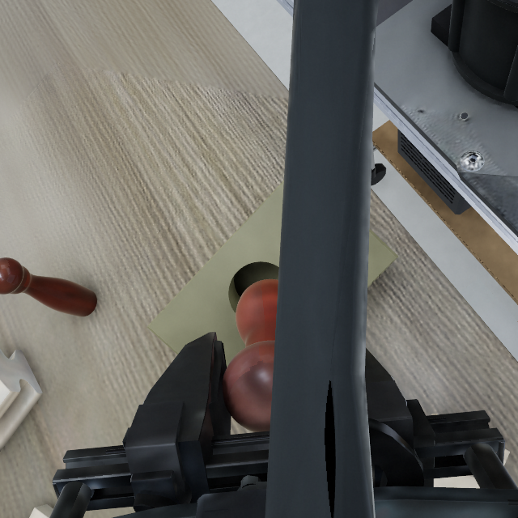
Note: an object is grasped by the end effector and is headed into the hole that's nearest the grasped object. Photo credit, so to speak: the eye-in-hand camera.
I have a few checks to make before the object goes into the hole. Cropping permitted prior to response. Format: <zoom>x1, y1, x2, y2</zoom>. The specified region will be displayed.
<zoom>160, 190, 360, 390</zoom>
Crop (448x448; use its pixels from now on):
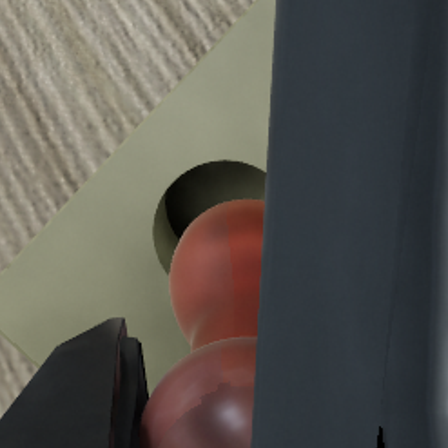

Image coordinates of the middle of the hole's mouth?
(225, 232)

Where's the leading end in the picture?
(247, 262)

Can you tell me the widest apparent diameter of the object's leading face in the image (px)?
146 px

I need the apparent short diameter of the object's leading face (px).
128 px

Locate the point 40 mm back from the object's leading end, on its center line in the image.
(249, 409)

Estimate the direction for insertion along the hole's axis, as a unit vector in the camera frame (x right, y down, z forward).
[0.01, -0.12, 0.99]

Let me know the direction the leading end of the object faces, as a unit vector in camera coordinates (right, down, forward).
[0.01, -0.38, 0.92]

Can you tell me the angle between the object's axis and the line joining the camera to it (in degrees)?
28°

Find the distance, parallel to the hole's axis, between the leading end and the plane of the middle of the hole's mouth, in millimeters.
Can't tell exactly from nearly end-on: probably 15 to 36 mm. A look from the side would help.

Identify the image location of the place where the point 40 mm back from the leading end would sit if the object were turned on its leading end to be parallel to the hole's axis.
(250, 331)

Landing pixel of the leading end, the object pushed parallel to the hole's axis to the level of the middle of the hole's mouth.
(246, 240)

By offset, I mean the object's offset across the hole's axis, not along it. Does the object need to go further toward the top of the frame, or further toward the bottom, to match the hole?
Further toward the top

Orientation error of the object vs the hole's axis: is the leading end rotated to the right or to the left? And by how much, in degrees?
0°

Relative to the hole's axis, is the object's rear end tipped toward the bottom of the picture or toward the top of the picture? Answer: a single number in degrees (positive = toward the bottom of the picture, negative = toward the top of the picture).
16

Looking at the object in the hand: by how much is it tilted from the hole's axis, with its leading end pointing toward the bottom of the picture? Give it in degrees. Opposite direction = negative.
-16

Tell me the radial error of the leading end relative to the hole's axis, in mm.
4 mm
